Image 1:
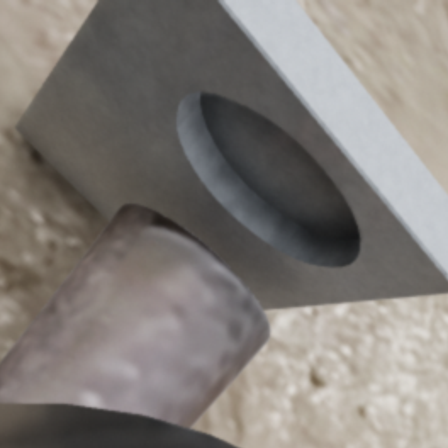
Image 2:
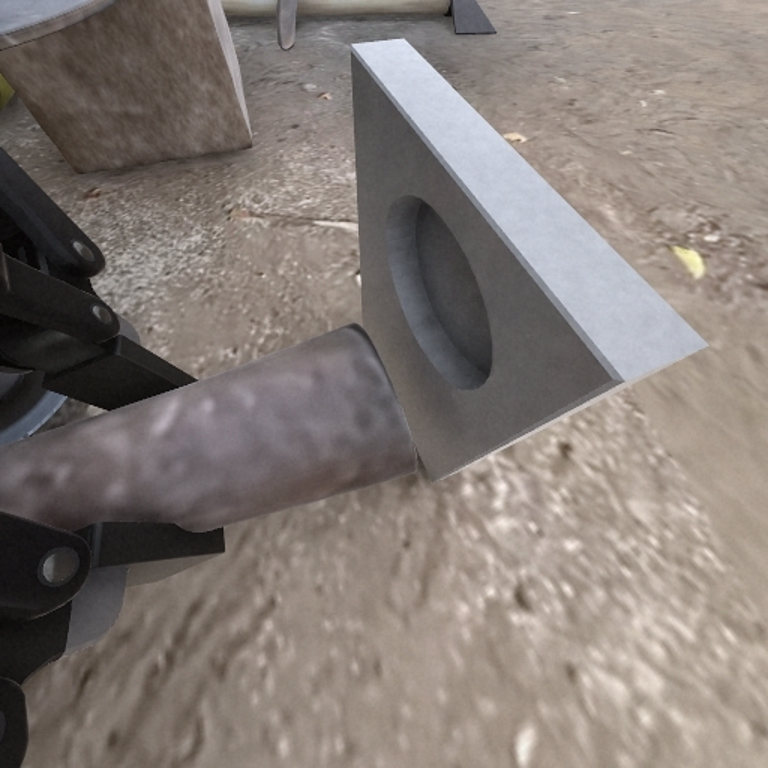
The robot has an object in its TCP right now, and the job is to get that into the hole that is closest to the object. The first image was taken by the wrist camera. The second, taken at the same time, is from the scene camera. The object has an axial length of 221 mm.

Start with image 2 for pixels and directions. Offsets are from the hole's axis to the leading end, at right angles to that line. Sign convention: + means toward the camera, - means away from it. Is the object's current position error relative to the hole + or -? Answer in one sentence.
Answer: The error is -.

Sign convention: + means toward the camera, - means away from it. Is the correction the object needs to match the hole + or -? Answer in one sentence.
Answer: The correction is +.

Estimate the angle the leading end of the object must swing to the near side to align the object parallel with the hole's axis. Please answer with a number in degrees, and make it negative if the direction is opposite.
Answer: -1

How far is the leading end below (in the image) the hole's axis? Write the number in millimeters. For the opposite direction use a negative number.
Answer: 23.7

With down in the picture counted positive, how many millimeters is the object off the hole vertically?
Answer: 23.7 mm

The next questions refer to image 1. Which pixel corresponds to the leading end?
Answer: [195, 274]

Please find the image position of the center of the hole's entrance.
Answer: [264, 187]

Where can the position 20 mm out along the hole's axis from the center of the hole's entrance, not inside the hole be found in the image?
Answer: [219, 244]

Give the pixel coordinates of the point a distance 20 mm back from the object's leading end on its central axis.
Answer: [152, 326]

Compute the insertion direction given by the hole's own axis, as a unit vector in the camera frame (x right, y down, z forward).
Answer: [0.57, -0.72, 0.39]

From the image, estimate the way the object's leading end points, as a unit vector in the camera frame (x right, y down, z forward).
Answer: [0.58, -0.72, 0.38]

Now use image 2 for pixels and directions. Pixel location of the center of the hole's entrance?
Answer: [427, 295]

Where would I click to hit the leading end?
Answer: [383, 393]

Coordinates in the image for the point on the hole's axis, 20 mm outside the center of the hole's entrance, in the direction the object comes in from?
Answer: [356, 316]

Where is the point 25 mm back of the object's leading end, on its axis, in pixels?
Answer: [313, 418]

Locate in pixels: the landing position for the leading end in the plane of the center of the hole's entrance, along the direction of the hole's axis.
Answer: [423, 378]

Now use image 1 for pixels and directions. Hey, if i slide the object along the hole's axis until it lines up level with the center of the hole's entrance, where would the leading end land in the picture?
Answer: [224, 236]
